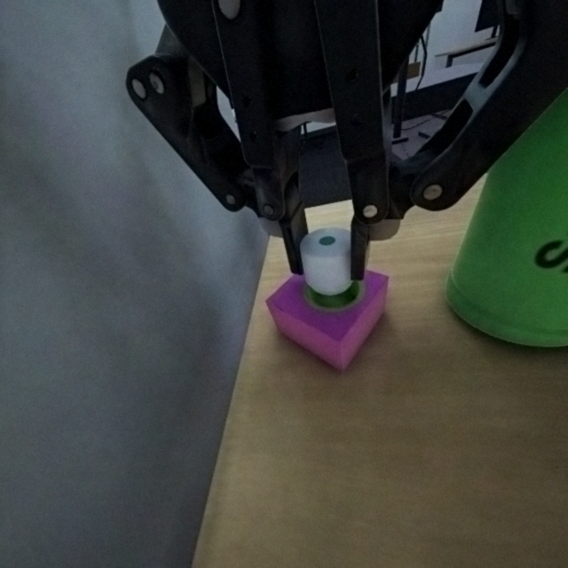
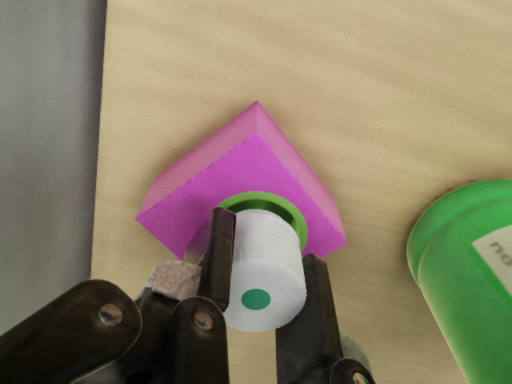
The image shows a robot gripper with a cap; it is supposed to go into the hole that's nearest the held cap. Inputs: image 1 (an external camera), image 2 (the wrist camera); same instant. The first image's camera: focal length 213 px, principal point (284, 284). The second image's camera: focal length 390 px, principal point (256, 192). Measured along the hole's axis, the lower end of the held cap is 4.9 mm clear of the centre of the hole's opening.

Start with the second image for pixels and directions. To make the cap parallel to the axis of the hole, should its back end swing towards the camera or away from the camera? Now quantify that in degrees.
0.3° towards

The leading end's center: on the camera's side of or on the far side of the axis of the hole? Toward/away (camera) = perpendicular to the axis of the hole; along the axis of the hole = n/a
camera's side

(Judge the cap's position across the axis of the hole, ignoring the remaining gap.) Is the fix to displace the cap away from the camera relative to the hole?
Yes
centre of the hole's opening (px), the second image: (255, 235)
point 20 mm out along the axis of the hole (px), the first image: (330, 263)
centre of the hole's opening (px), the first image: (332, 288)
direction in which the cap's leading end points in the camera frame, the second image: [-0.02, -0.51, 0.86]
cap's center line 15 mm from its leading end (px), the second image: (255, 267)
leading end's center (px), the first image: (330, 280)
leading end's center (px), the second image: (254, 238)
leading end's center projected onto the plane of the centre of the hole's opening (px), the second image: (254, 230)
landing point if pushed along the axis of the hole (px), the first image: (331, 285)

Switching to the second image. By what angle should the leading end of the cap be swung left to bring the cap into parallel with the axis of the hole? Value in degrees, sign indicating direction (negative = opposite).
-1.4

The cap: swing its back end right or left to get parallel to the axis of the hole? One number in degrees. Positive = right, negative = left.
-1.4
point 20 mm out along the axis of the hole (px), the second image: (255, 273)
